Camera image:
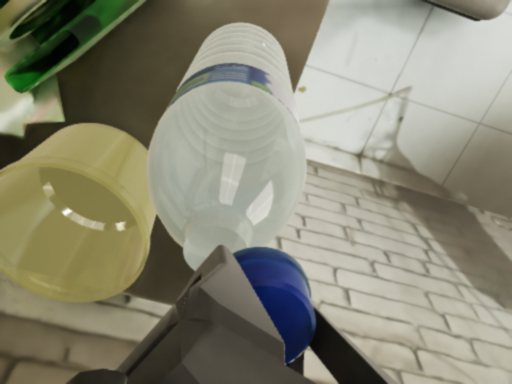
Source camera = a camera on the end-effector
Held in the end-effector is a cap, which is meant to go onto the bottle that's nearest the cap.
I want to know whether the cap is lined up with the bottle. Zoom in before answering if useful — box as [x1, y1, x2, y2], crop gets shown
[130, 130, 380, 380]
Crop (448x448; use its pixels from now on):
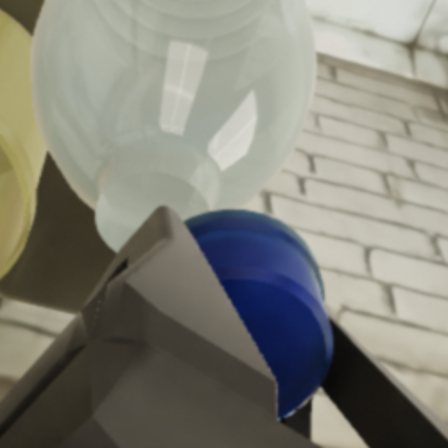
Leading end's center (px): (230, 291)
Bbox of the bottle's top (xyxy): [94, 171, 211, 265]
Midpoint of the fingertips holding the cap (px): (224, 279)
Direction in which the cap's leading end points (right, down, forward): [-0.05, -0.33, 0.94]
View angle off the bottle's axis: 38°
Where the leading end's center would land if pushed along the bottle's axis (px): (230, 208)

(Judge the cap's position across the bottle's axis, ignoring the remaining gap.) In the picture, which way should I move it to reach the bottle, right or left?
left

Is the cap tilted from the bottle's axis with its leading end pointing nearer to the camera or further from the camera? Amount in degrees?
Further, 10°

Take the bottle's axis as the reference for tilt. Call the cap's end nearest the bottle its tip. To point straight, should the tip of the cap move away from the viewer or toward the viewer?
toward

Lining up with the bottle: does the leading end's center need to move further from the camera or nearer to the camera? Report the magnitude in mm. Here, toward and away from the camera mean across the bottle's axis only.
Further, 5 mm

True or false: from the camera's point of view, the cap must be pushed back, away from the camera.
True

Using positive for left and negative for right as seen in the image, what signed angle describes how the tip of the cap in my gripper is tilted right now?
2°

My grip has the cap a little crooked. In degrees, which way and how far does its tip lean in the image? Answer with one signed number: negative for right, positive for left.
2°
